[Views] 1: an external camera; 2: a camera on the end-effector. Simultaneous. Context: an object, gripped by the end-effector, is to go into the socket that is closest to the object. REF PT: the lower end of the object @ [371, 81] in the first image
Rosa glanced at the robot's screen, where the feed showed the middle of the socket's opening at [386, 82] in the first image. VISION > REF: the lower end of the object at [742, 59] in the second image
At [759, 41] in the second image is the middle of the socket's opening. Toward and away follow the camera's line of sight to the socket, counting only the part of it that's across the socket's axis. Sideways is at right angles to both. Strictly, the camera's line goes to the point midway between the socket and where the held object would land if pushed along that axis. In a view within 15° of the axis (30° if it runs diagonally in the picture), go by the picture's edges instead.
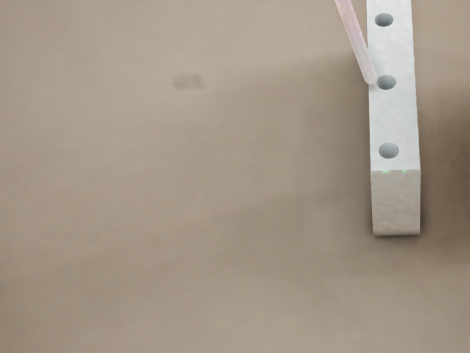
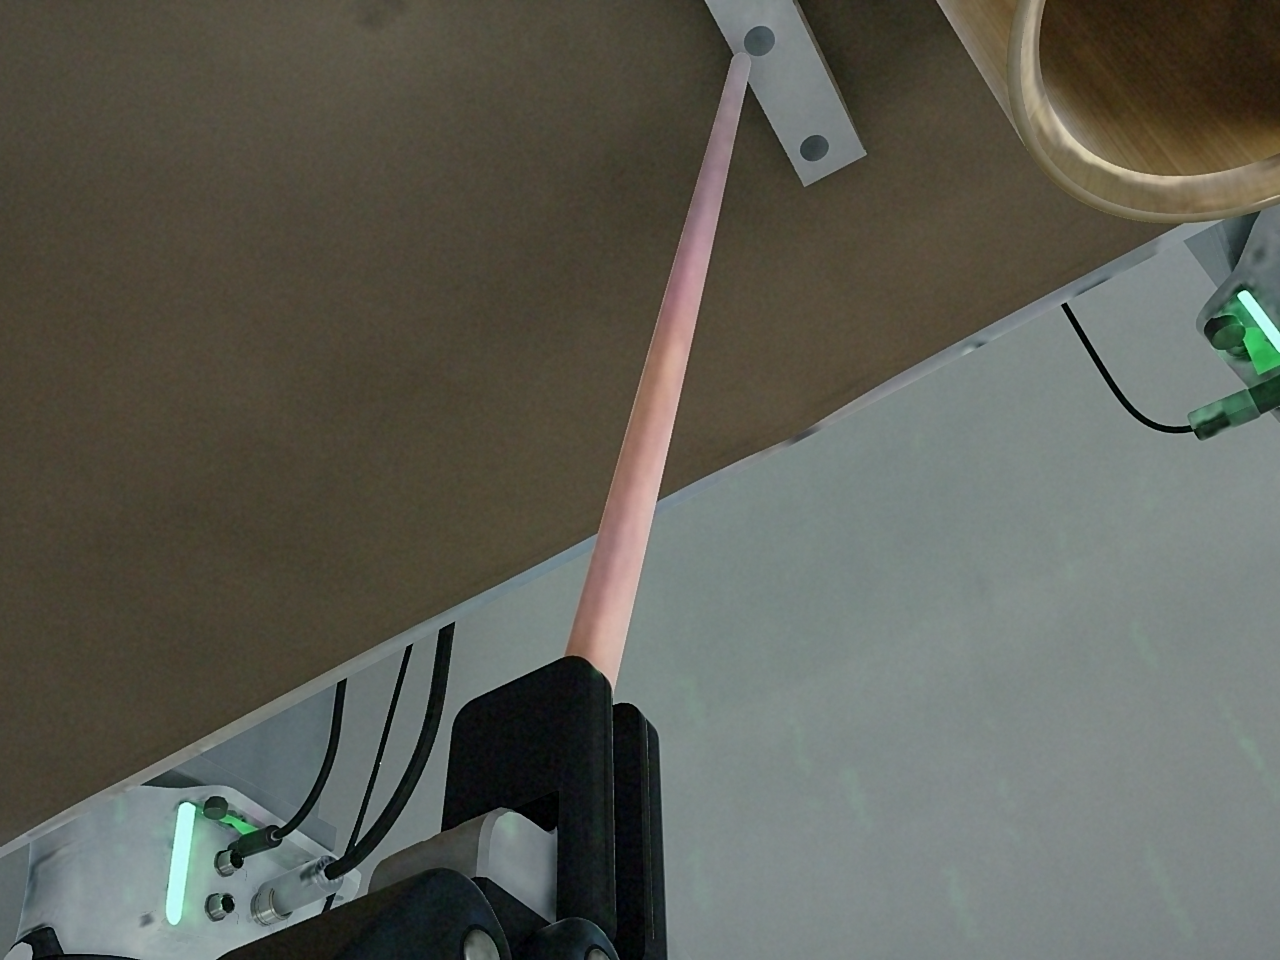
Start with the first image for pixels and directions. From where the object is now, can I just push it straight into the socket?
No. Tilt the object's back end 13° to the right and 6° nearer to the camera, pivoting on its leading end. Move the object 5.4 mm to the right and 1.0 mm further from the camera. Then slide it straight in.
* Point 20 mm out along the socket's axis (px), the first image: [385, 46]
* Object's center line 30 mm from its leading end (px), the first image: [350, 22]
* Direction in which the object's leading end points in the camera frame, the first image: [0.33, 0.66, 0.68]
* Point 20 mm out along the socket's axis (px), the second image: [772, 79]
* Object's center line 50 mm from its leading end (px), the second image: [714, 168]
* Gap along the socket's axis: 1.8 mm
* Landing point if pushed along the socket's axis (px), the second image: [741, 55]
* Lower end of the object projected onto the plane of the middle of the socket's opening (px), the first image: [372, 84]
